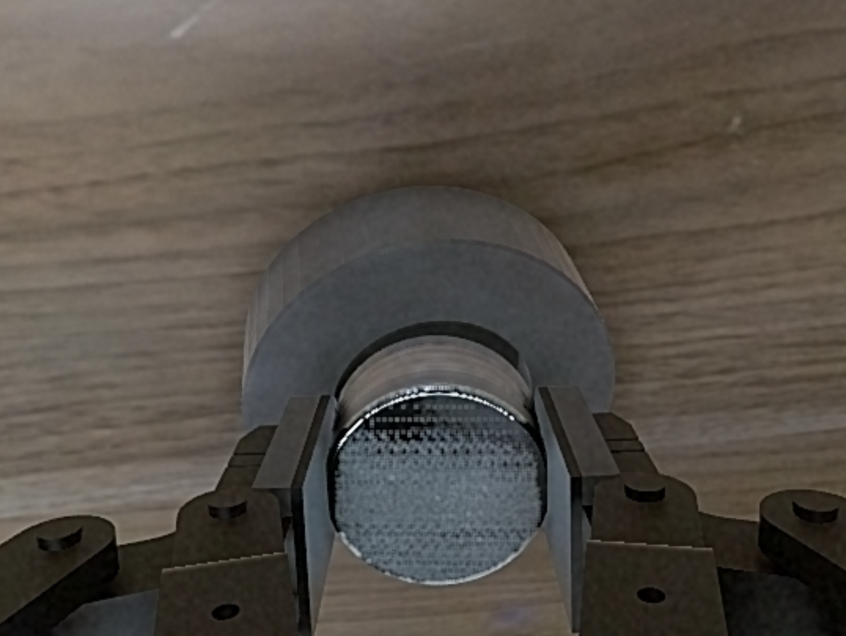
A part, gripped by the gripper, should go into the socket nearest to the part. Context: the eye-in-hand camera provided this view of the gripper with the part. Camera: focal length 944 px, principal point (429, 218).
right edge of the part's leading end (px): (536, 411)
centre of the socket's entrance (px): (433, 404)
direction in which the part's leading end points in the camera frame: [-0.01, -0.29, 0.96]
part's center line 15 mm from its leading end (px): (437, 477)
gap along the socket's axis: 10.7 mm
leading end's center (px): (435, 429)
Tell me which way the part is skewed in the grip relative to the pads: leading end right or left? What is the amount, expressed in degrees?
0°
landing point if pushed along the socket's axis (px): (427, 390)
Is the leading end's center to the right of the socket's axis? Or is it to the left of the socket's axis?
left
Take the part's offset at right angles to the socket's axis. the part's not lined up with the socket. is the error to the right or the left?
to the left
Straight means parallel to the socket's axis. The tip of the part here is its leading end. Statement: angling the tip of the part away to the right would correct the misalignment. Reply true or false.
false
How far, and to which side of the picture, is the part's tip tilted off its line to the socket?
5° to the right
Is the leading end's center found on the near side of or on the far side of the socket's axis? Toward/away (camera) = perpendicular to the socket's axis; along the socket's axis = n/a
near side
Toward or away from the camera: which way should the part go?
Away from the camera
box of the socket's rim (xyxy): [332, 321, 532, 480]
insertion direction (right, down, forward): [-0.14, -0.47, 0.87]
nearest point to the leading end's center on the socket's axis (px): (442, 444)
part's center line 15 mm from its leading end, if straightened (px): (449, 493)
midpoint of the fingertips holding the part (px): (436, 460)
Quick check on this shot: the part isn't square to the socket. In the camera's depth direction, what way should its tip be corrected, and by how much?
Toward the camera, 13°
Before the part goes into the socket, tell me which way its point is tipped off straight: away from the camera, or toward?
Away
